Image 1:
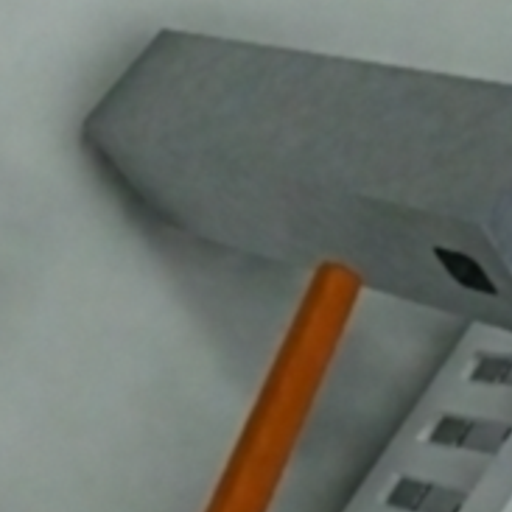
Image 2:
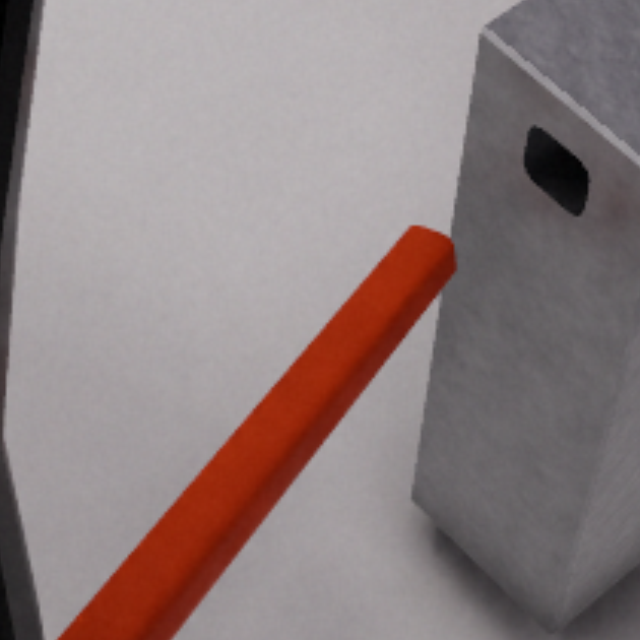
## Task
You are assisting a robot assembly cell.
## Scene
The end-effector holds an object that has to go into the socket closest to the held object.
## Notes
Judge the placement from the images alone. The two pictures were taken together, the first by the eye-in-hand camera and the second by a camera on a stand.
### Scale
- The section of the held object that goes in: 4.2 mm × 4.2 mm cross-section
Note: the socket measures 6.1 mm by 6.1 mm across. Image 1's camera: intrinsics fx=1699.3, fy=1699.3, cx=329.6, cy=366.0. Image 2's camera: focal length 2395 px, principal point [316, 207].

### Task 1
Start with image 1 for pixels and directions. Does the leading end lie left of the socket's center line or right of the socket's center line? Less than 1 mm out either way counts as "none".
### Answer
left
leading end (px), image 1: [342, 269]
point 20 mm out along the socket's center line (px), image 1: [340, 437]
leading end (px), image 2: [435, 245]

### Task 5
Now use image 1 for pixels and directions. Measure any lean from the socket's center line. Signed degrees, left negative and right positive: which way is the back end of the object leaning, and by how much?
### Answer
+14°

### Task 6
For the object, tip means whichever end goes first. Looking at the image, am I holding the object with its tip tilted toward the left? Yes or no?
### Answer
Yes
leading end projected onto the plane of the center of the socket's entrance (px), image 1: [379, 221]
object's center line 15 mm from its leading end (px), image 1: [278, 414]

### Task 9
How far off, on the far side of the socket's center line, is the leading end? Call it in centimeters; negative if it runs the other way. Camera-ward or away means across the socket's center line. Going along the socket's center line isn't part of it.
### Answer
0.33

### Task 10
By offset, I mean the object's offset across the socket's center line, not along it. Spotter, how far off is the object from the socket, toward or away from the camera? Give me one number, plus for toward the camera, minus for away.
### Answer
-3.3 mm
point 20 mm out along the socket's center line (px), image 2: [345, 323]
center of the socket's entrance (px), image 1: [465, 271]

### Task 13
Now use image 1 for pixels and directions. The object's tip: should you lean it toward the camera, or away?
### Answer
away

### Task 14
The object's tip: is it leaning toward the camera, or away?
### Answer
toward

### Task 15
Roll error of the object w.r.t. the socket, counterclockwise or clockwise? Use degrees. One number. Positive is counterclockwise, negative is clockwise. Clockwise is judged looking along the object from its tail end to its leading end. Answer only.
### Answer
13
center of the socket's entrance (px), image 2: [556, 171]
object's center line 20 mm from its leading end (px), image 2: [285, 431]
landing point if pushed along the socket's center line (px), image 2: [495, 202]
